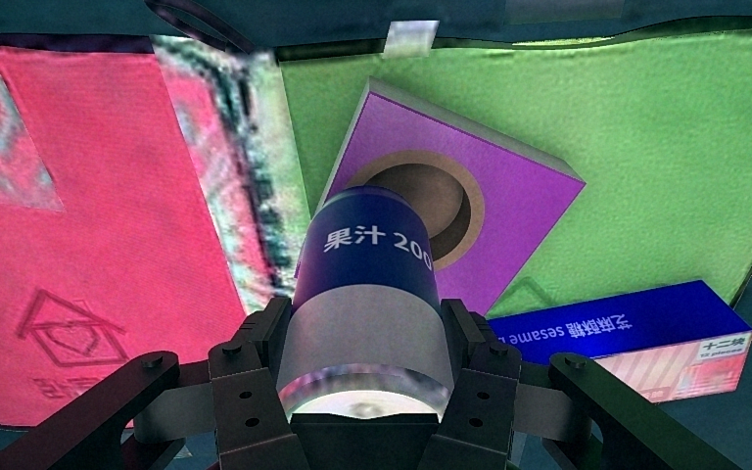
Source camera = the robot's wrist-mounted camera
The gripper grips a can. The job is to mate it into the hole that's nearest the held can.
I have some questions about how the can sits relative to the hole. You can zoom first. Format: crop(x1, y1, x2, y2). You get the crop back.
crop(170, 60, 580, 470)
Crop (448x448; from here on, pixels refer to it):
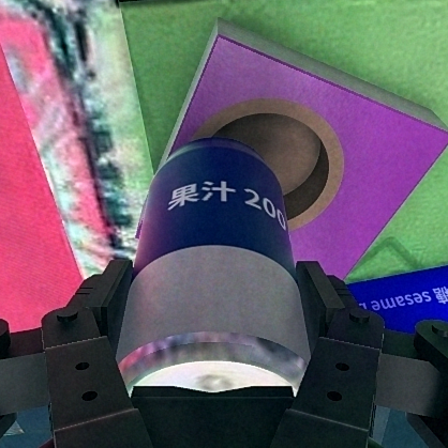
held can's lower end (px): [215, 185]
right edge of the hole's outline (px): [329, 169]
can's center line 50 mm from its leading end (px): [214, 270]
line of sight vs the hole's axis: 31.6 deg
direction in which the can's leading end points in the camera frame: [-0.01, -0.61, 0.79]
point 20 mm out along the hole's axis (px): [266, 199]
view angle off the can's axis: 37.2 deg
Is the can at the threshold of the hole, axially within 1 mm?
no
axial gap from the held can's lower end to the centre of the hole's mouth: 5.8 mm
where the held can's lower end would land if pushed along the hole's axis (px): [215, 178]
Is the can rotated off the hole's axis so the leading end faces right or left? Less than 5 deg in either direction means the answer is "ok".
ok
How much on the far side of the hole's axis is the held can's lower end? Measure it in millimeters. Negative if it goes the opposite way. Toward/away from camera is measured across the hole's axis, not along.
0.5
